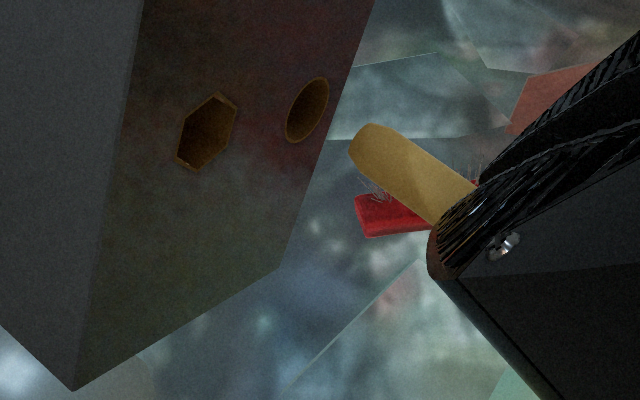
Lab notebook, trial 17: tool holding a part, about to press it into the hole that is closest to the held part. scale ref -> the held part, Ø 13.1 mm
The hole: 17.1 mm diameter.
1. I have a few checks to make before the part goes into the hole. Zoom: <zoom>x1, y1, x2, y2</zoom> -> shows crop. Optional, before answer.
<zoom>240, 10, 470, 240</zoom>
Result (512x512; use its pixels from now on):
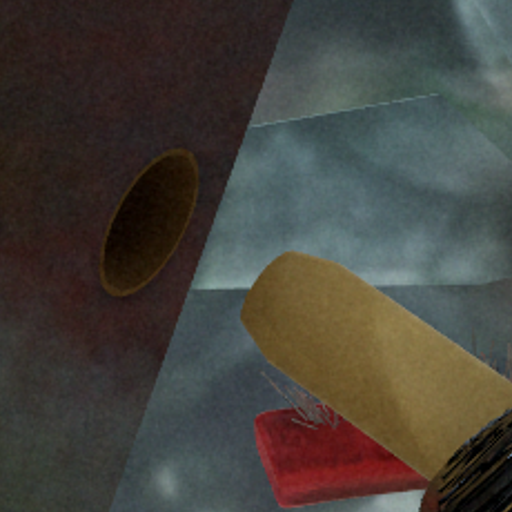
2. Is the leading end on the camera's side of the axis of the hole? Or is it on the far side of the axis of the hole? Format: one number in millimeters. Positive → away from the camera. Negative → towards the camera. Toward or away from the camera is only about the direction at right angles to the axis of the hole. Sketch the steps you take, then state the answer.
Leading end at [270, 289], hole at [150, 224]
Gap along the axis ≈ 16.7 mm
Pushed straight in, it lands at [149, 223]
Its miss has a component of 1.1 px towards the camera
Scale that way ≈ 3.86 px/mm
Offset = 1.1 / 3.86 = 0.3 mm
=> -0.3
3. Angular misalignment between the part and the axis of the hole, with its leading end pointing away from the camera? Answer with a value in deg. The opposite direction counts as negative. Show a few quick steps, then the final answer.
Leading end at [270, 289]
20 mm back along its center line: [416, 393]
If it were straight, that would be at [429, 375]
The difference has a component of 1.5 px towards the camera
At about 2.01 px/mm, that's 1.5 / 2.01 = 0.7 mm
Its back end leans asin(0.7 / 20) = 2° that way, so its leading end points away from the camera
=> 2
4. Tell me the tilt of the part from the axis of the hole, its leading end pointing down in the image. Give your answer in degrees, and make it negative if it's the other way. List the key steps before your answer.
Leading end at [270, 289]
20 mm back along its center line: [416, 393]
If it were straight, that would be at [429, 375]
The difference has a component of 21.3 px down in the image
At about 9.7 px/mm, that's 21.3 / 9.7 = 2.2 mm
Its back end leans asin(2.2 / 20) = 6° that way, so its leading end points up in the image
=> -6
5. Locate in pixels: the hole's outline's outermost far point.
[178, 239]
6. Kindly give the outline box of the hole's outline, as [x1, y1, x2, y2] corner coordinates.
[103, 154, 194, 291]
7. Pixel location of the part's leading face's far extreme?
[286, 298]
